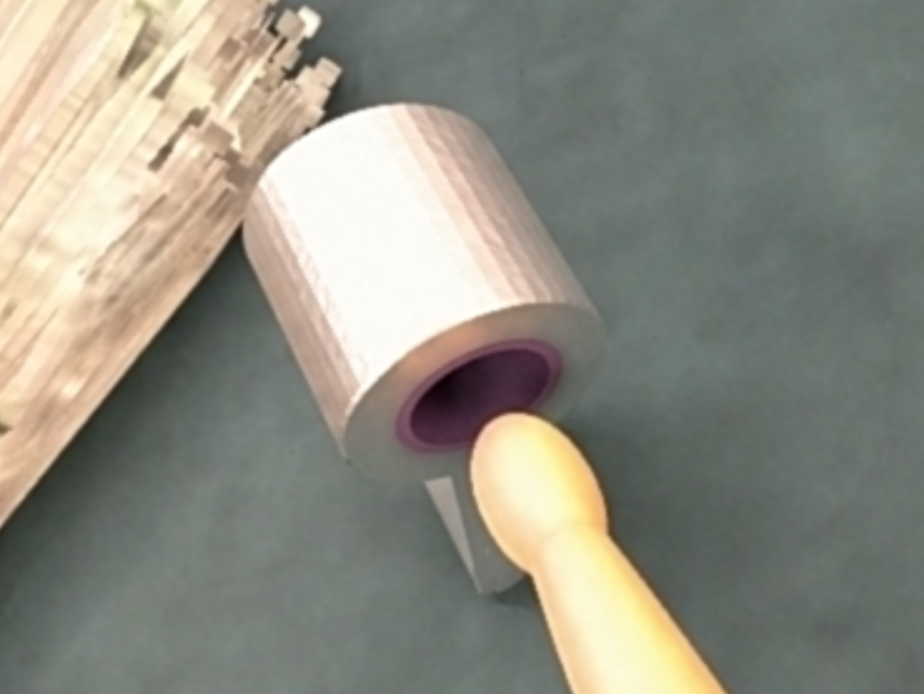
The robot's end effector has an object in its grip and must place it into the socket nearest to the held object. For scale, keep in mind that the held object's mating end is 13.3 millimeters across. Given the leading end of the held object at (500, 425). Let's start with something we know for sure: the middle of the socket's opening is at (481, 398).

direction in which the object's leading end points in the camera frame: [-0.47, -0.73, 0.50]
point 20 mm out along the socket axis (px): (556, 534)
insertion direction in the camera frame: [-0.49, -0.79, 0.35]
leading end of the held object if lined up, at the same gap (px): (496, 426)
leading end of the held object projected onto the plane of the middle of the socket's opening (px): (485, 398)
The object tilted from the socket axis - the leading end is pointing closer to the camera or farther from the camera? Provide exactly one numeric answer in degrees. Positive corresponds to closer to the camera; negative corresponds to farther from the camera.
-9
